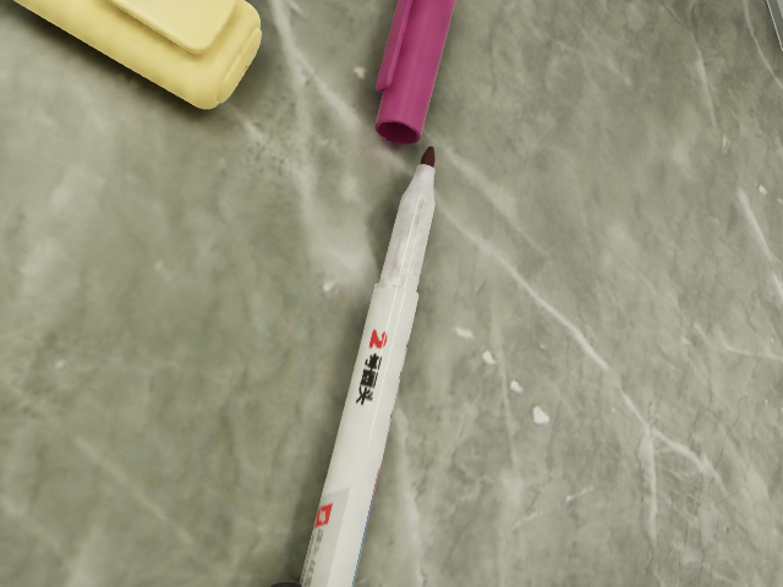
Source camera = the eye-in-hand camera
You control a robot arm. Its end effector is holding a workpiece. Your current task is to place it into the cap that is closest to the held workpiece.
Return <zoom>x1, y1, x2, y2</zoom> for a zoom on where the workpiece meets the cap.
<zoom>340, 100, 520, 280</zoom>
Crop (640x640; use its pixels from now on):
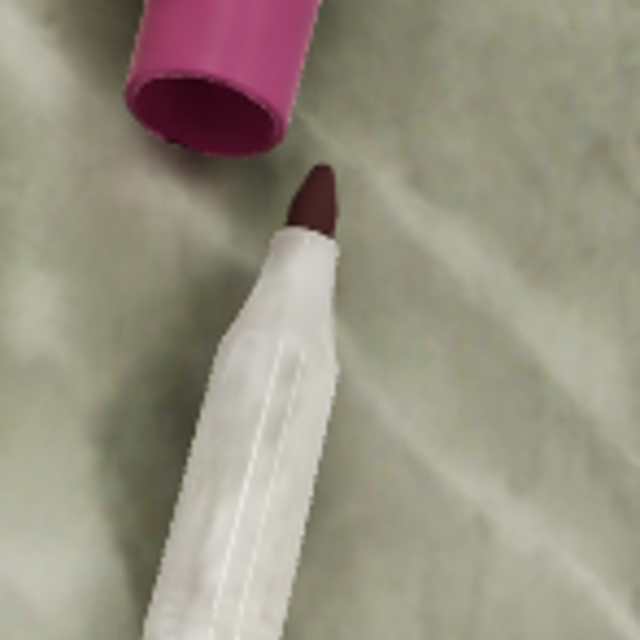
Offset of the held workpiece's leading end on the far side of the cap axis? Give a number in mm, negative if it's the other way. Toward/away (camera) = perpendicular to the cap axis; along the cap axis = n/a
1.7
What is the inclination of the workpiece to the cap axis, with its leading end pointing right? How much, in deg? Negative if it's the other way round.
0
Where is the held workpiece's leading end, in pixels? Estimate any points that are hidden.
(324, 165)
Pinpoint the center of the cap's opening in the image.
(204, 116)
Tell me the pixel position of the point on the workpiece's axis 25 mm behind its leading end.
(239, 522)
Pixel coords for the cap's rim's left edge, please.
(133, 98)
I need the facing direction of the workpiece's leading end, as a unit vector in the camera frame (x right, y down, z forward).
[0.23, -0.96, 0.18]
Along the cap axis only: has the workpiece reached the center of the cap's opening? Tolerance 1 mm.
yes
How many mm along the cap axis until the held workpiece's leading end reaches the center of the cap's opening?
0.4 mm
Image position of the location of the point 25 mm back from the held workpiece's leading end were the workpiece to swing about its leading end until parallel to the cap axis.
(239, 523)
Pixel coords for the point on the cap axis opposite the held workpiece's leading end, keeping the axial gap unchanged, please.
(202, 122)
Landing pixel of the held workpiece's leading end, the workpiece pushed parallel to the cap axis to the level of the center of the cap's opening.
(325, 159)
